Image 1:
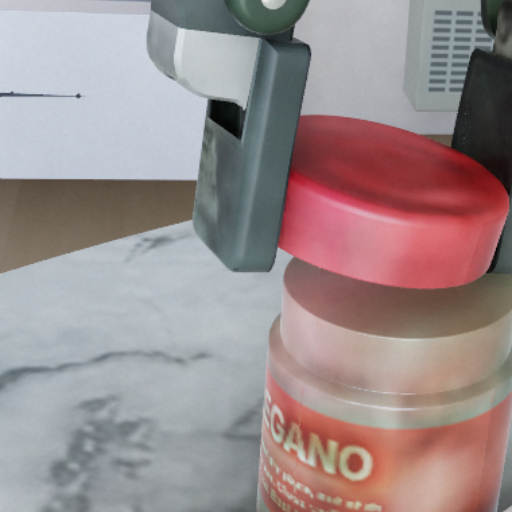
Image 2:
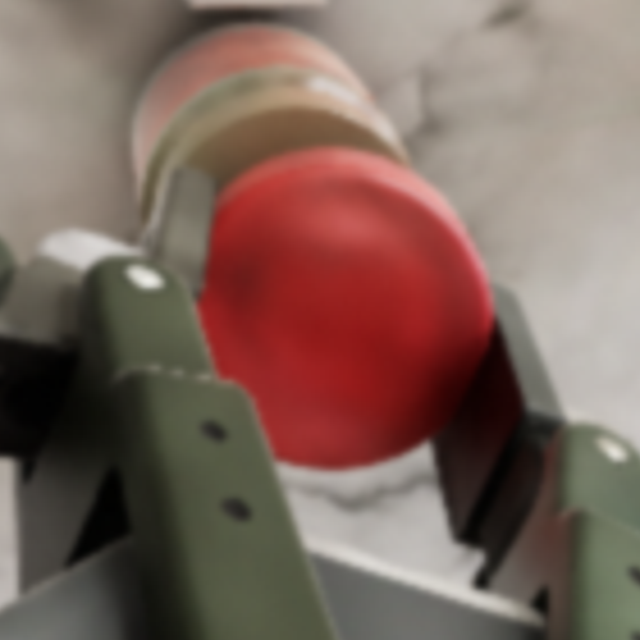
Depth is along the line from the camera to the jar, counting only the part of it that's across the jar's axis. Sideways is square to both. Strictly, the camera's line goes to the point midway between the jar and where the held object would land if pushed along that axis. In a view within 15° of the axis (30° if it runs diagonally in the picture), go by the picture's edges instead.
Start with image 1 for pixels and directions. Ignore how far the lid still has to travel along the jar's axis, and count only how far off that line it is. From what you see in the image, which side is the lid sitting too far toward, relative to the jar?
The left

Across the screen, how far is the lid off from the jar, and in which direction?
6.8 mm to the left

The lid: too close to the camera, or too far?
Too far

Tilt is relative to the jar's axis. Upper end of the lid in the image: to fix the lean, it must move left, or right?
left

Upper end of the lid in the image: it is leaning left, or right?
right

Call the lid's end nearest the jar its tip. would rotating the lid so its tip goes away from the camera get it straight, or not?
yes
